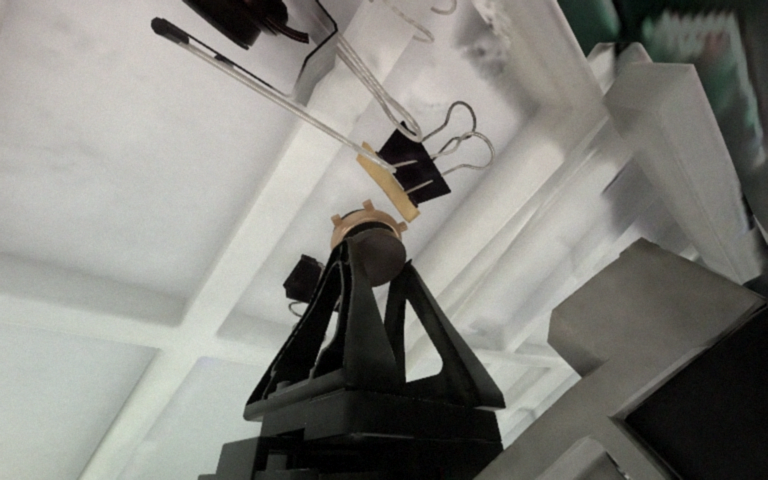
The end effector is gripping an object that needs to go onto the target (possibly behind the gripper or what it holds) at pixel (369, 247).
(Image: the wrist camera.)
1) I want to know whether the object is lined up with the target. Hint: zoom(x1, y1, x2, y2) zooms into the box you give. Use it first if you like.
zoom(320, 170, 450, 300)
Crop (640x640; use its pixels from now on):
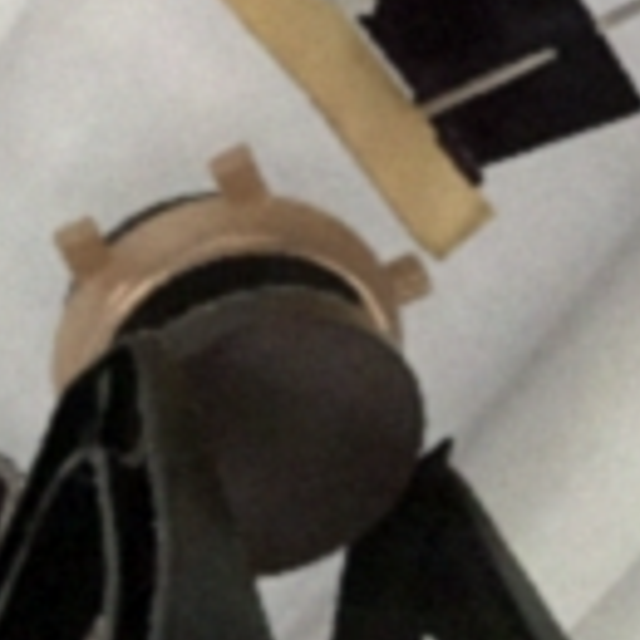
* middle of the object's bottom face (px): (256, 419)
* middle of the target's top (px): (242, 383)
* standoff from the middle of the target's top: 10.0 mm
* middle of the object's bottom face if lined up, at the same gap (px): (266, 433)
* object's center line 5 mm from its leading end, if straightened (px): (269, 446)

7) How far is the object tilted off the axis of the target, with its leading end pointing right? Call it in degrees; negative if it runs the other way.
0

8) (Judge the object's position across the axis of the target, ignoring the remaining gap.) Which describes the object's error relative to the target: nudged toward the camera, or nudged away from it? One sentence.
It's nudged toward the camera.

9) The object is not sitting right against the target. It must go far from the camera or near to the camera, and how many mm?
Far from the camera, by 2.3 mm.

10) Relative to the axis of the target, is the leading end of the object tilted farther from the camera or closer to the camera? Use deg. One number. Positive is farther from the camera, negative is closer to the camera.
-1
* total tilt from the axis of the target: 1°
